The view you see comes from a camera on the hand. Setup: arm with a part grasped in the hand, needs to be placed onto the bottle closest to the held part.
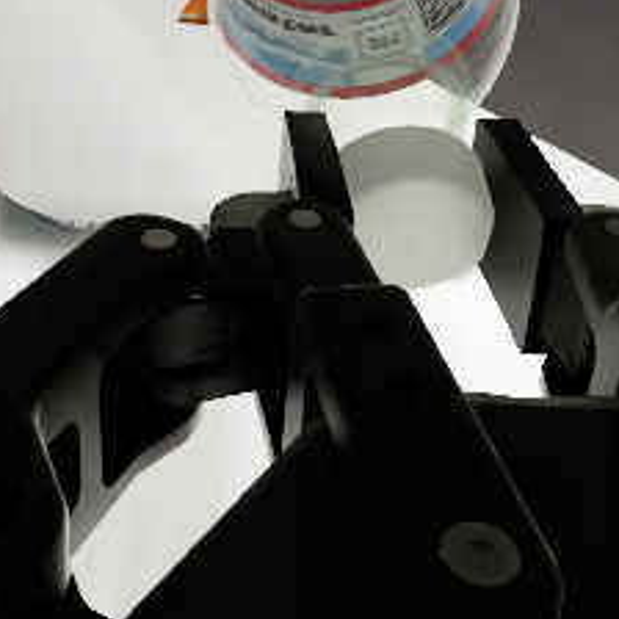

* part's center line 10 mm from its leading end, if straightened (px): (409,232)
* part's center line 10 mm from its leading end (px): (409,232)
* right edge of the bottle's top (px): (468,105)
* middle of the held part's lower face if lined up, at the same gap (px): (396,173)
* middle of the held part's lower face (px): (400,188)
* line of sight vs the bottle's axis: 41 degrees
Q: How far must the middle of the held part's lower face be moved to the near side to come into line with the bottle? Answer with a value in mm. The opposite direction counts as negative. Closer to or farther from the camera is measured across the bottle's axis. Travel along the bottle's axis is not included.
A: 3.5
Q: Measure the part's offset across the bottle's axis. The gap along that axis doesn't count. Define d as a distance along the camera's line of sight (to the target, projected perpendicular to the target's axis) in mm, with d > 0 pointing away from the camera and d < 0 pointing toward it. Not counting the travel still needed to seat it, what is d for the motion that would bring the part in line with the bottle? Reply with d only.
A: -3.5
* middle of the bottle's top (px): (385,121)
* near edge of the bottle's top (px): (373,58)
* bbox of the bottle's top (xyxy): [304, 56, 468, 180]
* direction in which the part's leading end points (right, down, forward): [0.01, -0.61, 0.79]
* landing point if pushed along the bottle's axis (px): (389,135)
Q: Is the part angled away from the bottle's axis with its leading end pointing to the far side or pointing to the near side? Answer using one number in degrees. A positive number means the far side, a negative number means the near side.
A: 0
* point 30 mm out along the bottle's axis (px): (412,250)
